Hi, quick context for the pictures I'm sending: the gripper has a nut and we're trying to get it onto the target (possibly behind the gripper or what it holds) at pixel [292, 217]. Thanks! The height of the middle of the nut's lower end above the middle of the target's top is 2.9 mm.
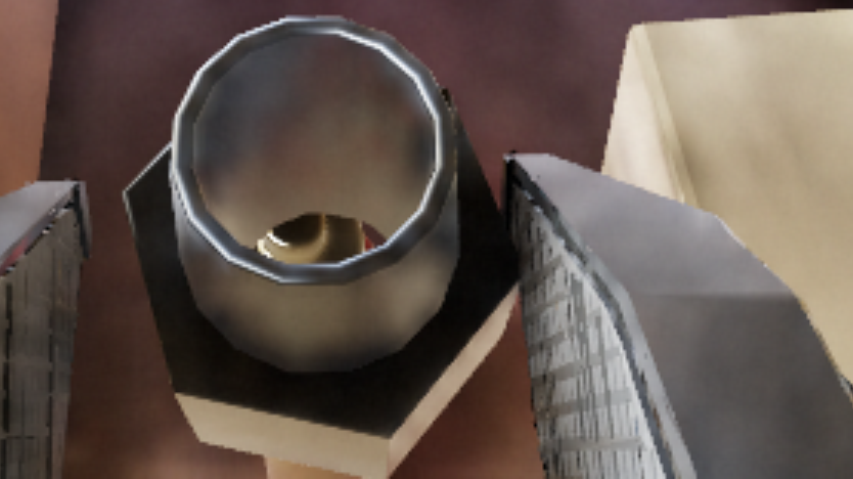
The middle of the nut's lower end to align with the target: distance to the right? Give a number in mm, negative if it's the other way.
-1.7
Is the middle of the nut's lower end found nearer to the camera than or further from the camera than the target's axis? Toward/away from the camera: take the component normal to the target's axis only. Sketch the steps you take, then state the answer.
Lower end at [324, 302], target at [292, 217]
Gap along the axis ≈ 2.9 mm
Pushed straight on, it lands at [325, 321]
Its miss has a component of 107.7 px nearer to the camera
Scale that way ≈ 12.07 px/mm
Offset = 107.7 / 12.07 = 8.9 mm
=> nearer
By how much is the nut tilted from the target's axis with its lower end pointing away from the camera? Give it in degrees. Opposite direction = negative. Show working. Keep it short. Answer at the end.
If it were straight, the nut would be seen about 28° from end-on
It's seen about 15° from end-on
Its rear end leans 28 - 15 = 13° nearer to the camera, so its lower end points further from the camera
=> 13
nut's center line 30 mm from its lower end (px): [312, 141]
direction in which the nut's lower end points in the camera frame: [0.03, 0.52, 0.85]
